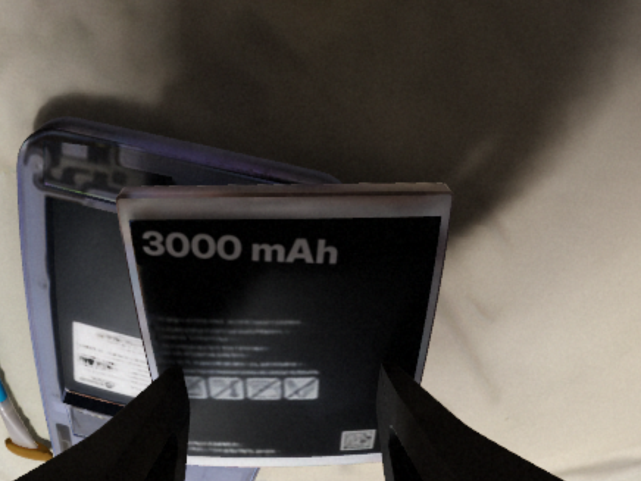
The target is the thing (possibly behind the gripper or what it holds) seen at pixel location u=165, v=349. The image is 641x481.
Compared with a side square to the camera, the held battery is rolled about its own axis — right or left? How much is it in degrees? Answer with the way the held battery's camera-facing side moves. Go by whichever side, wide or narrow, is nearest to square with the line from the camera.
0°
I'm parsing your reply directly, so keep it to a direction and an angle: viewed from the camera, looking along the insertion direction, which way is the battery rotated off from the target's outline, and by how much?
counterclockwise 15°
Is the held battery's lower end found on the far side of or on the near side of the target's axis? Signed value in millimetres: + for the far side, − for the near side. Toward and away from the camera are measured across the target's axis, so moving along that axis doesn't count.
-19
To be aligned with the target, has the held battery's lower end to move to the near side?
no
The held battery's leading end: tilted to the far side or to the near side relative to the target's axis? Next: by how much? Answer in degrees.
far side, 6°
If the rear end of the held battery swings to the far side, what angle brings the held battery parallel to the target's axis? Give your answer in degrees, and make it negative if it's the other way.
6
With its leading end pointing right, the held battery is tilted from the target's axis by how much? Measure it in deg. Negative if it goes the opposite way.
1
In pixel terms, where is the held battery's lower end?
[286, 349]
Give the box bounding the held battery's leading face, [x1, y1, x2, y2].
[121, 181, 447, 450]
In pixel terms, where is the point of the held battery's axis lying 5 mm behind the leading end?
[286, 363]
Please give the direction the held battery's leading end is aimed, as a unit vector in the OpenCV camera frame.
[-0.02, -0.37, 0.93]
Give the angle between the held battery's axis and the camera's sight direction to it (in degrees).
41°
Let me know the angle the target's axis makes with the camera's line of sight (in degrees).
49°
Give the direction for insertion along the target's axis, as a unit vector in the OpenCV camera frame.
[-0.01, -0.47, 0.88]
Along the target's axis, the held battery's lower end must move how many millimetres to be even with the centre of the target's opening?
12 mm
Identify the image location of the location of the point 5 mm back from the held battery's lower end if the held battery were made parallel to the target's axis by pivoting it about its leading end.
[286, 365]
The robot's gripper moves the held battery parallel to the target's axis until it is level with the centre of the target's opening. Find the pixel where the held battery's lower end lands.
[286, 313]
